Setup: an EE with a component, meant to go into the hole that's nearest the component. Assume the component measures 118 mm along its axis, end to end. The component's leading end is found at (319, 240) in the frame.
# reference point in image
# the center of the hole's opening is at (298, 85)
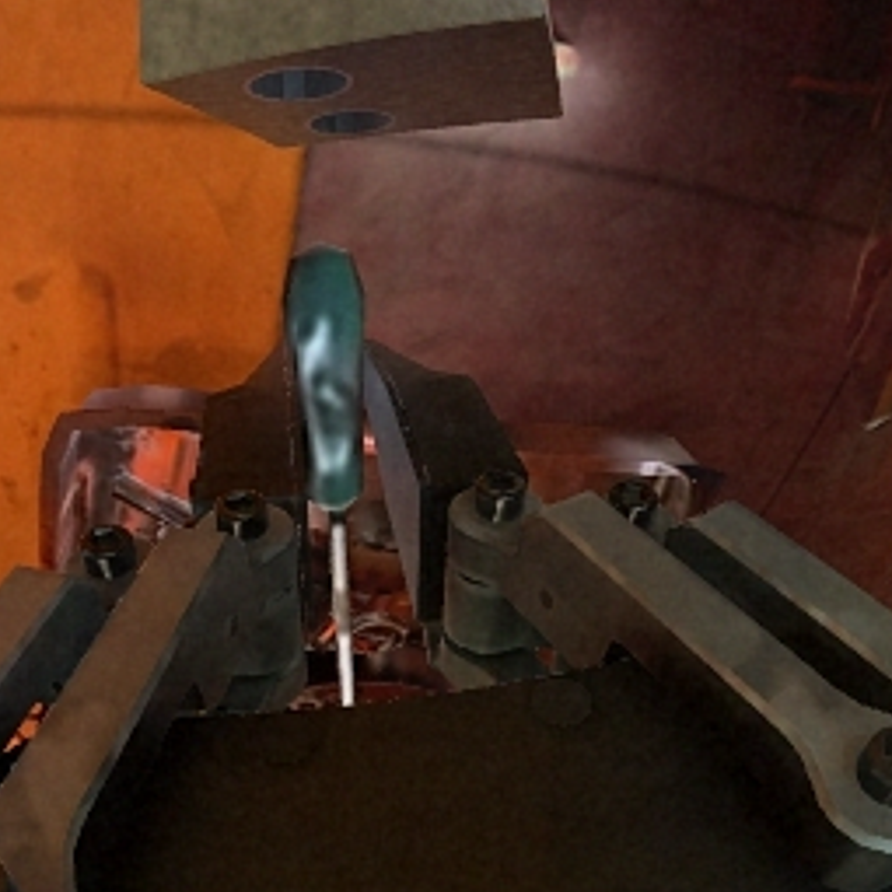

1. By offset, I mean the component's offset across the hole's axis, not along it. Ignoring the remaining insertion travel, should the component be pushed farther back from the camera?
No.
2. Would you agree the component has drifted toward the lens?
No
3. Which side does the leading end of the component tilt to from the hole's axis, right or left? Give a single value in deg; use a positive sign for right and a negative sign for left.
-1
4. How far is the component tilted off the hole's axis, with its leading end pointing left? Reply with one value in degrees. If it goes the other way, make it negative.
1
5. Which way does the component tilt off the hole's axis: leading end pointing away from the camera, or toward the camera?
Toward
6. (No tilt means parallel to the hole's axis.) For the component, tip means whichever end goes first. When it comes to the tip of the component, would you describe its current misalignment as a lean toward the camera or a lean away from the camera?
Toward
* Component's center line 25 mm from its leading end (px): (328, 381)
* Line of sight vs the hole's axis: 72 degrees
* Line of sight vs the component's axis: 89 degrees
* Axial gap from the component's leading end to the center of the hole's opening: 27.5 mm
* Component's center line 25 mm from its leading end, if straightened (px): (326, 383)
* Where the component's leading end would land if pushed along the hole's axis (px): (310, 90)
